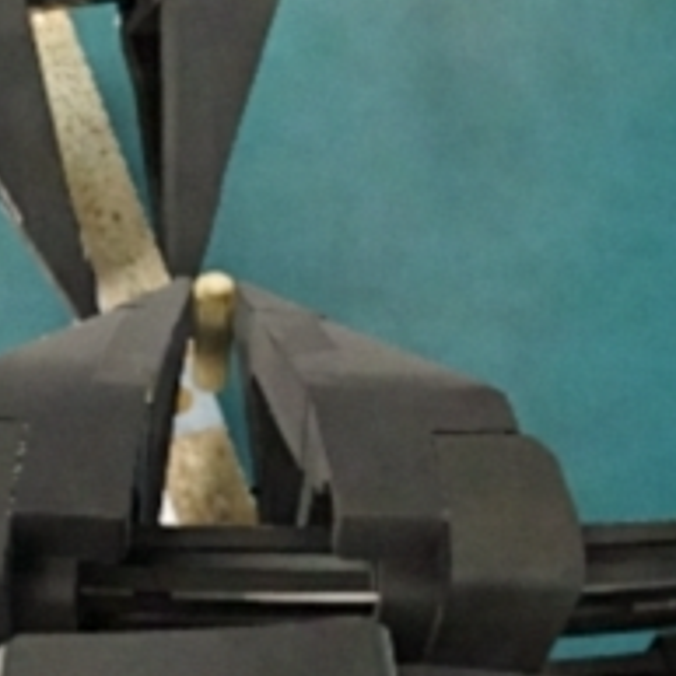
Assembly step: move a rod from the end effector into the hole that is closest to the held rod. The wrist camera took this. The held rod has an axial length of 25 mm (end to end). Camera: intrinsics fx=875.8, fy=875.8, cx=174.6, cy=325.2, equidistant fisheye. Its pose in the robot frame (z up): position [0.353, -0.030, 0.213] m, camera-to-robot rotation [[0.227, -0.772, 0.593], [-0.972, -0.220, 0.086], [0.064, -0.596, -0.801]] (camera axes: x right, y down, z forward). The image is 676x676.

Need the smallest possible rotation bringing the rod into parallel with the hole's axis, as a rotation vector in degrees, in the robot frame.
[6, -15, 0]

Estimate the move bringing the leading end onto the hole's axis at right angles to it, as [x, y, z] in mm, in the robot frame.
[-0.5, 6.5, 0.0]

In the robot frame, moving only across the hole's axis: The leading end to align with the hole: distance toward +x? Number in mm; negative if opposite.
-0.5

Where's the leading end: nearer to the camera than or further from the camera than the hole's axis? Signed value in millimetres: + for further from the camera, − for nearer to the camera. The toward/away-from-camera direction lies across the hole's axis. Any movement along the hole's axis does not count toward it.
-0.1

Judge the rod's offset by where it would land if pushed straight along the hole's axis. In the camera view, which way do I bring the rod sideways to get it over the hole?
To the left

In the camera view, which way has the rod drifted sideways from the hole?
To the right

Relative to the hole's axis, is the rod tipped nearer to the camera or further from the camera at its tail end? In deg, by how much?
15.3 degrees further

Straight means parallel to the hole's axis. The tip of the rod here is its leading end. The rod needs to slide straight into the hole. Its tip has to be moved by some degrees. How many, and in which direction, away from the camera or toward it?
15.3 degrees, away from the camera.
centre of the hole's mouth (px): (175, 399)
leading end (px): (209, 383)
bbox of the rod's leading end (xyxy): [190, 370, 228, 396]
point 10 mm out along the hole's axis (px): (178, 373)
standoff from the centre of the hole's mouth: 8.3 mm
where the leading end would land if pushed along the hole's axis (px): (205, 404)
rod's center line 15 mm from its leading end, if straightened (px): (216, 340)
